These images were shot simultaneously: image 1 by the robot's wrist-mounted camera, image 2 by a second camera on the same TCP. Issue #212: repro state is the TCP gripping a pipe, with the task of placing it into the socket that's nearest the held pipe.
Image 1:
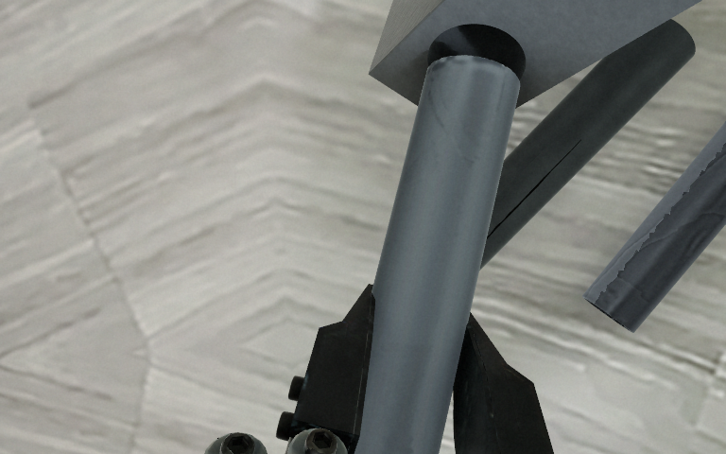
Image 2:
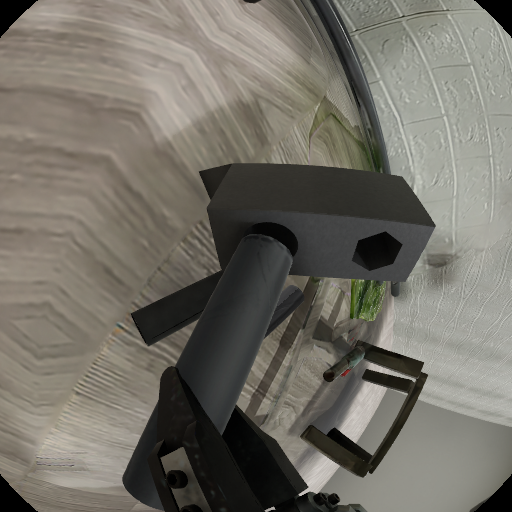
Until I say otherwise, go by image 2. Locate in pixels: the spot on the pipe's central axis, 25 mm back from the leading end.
(246,295)

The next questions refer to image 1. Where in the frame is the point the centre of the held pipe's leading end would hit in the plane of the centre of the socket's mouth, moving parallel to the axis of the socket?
(475,67)

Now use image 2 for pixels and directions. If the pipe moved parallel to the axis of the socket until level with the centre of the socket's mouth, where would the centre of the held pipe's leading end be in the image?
(267,246)

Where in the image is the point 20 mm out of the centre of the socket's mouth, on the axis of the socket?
(264,274)

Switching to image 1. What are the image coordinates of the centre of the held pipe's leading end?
(472,79)

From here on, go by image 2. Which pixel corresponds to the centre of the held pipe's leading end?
(266,253)

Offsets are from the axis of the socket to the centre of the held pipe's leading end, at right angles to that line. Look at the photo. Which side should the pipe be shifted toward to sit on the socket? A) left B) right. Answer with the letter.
B

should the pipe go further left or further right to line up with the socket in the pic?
further right

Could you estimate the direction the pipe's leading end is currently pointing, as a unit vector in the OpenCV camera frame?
[0.37, -0.77, 0.53]

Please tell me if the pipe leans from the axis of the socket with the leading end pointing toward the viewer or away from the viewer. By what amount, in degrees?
10° toward

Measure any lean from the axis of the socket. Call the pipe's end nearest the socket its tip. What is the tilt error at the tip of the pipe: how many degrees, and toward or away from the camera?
10° toward the camera

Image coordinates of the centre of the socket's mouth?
(269,244)

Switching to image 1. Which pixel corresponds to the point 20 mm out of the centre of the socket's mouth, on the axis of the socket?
(463,115)

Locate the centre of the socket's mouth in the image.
(475,63)

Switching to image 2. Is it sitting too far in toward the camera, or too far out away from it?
Too far out away from it
